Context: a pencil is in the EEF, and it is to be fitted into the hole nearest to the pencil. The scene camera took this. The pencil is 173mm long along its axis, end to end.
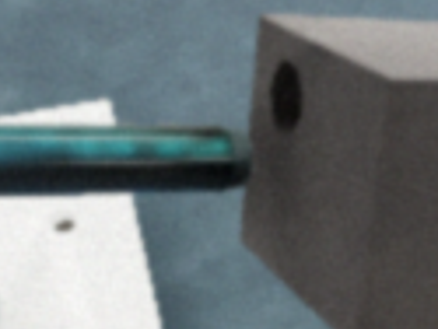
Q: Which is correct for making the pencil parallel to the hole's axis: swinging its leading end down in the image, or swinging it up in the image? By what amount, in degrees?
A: 0.8 degrees up

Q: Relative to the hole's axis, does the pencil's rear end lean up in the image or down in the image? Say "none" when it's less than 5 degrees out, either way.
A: none

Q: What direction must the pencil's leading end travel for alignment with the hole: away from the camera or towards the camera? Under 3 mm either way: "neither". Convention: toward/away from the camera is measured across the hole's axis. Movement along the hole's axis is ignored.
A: Towards

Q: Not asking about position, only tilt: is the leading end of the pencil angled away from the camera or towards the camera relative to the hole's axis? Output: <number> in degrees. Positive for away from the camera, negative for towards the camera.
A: 1.0

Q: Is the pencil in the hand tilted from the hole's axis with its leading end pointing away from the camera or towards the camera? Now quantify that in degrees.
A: 1.0 degrees away

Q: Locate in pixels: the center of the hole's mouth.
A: (286, 98)

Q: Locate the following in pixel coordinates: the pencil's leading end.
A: (245, 158)

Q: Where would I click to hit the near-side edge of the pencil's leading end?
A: (257, 159)

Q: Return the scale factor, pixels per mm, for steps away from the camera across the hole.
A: 3.9

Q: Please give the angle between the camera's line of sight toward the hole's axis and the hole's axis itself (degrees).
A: 65.1

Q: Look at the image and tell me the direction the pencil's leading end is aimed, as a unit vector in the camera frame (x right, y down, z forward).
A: [0.87, -0.08, 0.49]

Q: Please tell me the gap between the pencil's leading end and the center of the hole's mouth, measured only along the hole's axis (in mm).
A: 3

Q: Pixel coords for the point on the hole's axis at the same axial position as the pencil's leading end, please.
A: (259, 98)

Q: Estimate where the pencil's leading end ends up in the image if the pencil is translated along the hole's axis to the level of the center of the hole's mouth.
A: (271, 157)
